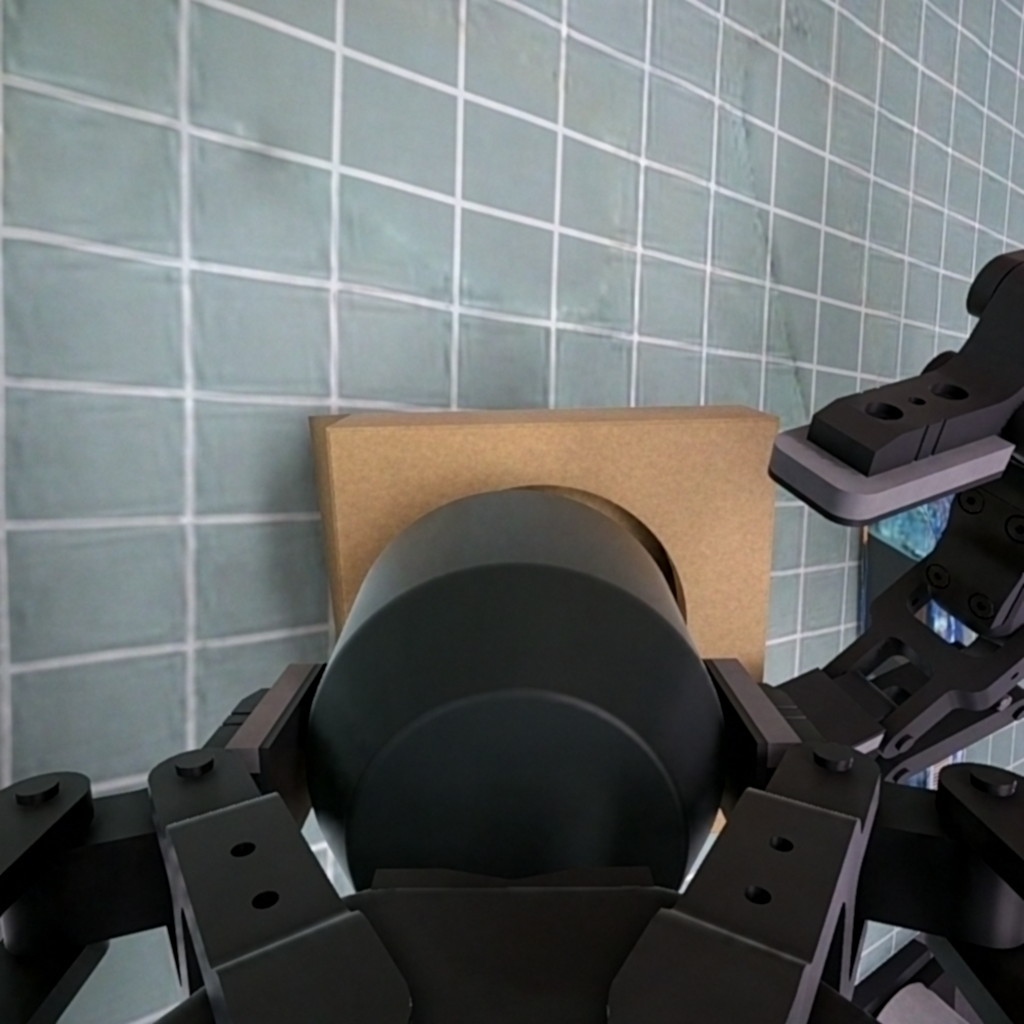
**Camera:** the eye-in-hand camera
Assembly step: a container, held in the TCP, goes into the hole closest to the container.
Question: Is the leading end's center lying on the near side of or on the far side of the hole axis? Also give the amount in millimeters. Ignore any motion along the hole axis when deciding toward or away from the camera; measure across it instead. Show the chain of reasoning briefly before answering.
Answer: Leading end at x=514, y=651, hole at x=540, y=627
Gap along the axis ≈ 25.3 mm
Pushed straight in, it lands at x=514, y=611
Its miss has a component of 17.8 px to the near side
Scale that way ≈ 3.51 px/mm
Offset = 17.8 / 3.51 = 5.1 mm
Final answer: 5.1 mm to the near side

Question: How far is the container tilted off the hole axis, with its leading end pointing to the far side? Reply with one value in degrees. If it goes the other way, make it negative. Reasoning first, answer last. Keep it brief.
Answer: Leading end at x=514, y=651
50 mm back along its center line: x=516, y=773
If it were straight, that would be at x=516, y=779
The difference has a component of 6.1 px to the near side
At about 5.31 px/mm, that's 6.1 / 5.31 = 1.1 mm
Its tail end leans asin(1.1 / 50) = 1° that way, so its leading end points to the far side
Final answer: 1

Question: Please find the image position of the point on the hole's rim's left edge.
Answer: x=395, y=635

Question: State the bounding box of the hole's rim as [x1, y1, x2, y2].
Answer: [395, 484, 687, 757]

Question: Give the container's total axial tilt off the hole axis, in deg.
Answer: 1
